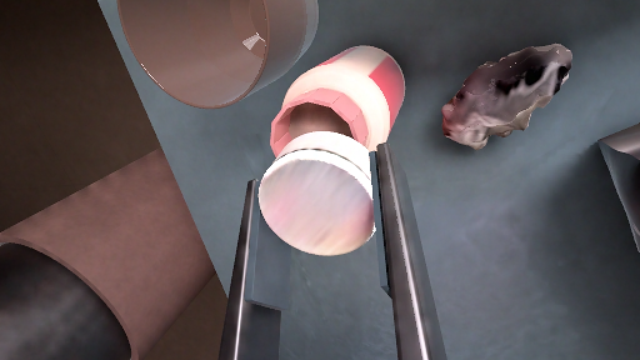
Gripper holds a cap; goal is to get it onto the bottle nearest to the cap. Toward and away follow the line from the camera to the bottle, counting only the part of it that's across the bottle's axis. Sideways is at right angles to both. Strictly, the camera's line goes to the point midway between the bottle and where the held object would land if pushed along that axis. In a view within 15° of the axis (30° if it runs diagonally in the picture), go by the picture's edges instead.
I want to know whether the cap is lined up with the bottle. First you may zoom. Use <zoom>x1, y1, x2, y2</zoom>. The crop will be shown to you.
<zoom>190, 80, 440, 330</zoom>
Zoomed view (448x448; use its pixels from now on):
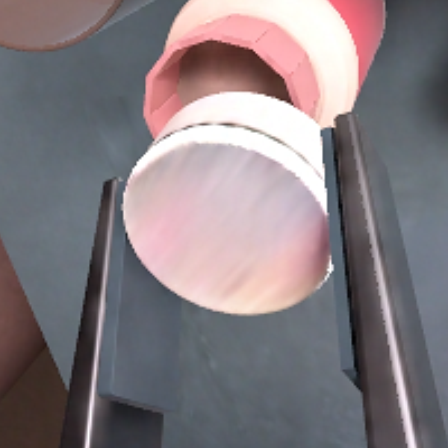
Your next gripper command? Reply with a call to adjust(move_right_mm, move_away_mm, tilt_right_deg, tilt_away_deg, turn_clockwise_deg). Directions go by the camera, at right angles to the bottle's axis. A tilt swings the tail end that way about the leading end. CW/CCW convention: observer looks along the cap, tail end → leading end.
adjust(-12.4, -6.6, -6, 0, 0)
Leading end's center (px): [247, 180]
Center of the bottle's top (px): [220, 117]
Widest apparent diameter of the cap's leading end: 197 px
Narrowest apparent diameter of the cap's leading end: 163 px
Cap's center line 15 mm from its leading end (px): [230, 222]
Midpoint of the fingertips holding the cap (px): [242, 177]
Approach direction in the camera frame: [0.32, -0.46, 0.83]
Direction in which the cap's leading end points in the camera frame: [0.23, -0.52, 0.82]
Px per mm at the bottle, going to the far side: 4.2
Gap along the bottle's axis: 3.0 mm
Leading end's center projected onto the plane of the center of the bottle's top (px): [251, 174]
